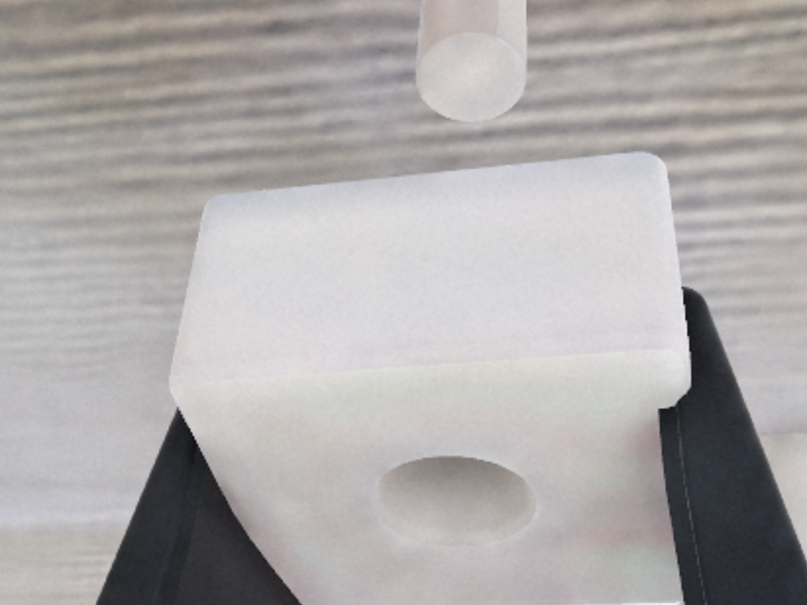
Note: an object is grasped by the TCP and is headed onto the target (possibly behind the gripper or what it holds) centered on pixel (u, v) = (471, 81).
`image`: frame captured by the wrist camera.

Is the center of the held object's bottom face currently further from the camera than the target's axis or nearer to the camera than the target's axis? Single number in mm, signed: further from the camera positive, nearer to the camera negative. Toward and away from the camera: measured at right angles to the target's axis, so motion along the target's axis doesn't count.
5.3

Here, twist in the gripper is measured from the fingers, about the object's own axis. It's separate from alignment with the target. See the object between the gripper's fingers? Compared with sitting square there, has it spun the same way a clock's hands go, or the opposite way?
It has spun the same way as a clock's hands, by 9°.

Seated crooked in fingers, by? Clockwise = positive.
+9°

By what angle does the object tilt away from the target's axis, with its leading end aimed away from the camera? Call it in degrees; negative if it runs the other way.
-1

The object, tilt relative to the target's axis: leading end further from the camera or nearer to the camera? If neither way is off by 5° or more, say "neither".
neither

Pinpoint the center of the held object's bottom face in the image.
(458,316)

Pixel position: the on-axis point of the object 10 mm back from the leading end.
(455,431)

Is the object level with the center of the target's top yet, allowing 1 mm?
No

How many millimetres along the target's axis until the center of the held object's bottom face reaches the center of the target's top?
19.8 mm

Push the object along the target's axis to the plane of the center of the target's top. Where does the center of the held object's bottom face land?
(465,133)
